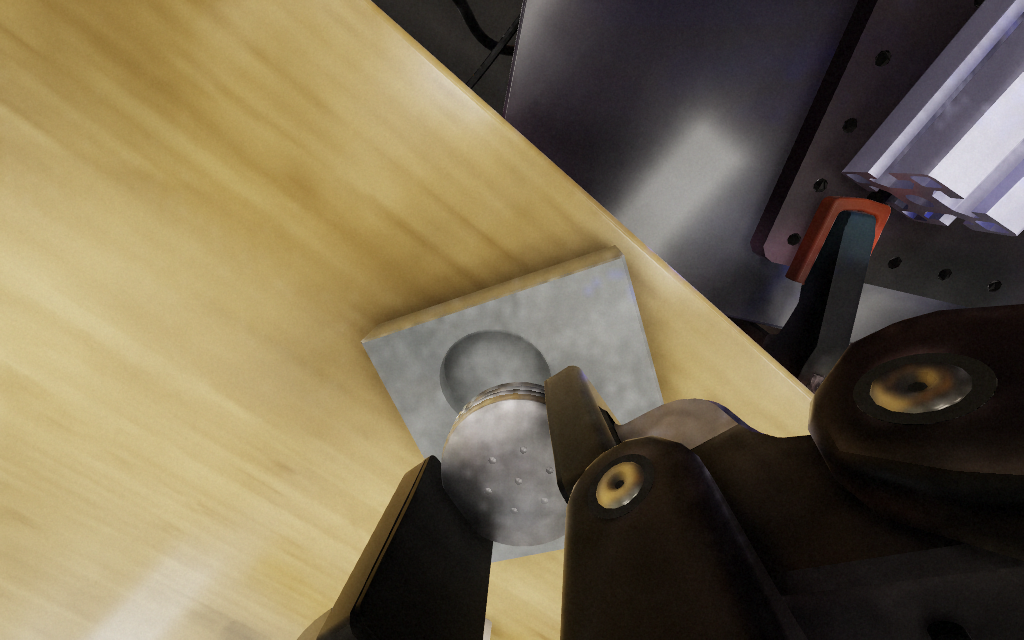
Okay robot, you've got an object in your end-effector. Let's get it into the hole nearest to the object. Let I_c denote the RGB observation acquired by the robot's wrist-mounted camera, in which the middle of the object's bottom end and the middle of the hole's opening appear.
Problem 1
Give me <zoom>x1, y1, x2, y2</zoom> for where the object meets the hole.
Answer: <zoom>360, 140, 800, 580</zoom>
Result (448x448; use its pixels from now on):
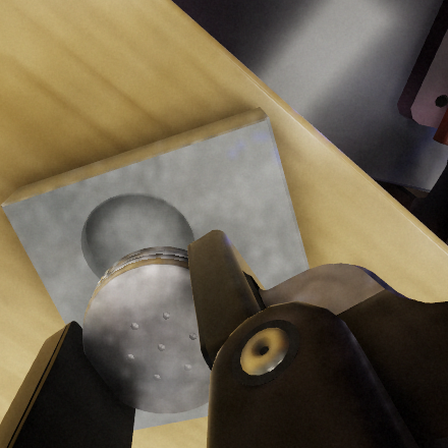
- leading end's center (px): [163, 318]
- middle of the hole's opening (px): [137, 246]
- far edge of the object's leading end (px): [152, 385]
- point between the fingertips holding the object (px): [158, 317]
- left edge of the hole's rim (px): [80, 237]
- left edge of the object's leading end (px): [90, 306]
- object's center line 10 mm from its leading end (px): [161, 345]
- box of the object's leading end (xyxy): [90, 246, 238, 386]
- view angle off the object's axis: 27 degrees
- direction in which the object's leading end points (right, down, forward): [0.06, -0.15, 0.99]
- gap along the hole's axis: 42.7 mm
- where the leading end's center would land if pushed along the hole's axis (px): [171, 222]
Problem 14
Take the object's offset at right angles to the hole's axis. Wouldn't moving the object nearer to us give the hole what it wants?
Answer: No
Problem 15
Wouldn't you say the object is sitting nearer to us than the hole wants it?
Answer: Yes
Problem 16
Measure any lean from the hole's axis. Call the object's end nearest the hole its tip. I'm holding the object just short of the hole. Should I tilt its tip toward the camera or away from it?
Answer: Toward the camera.
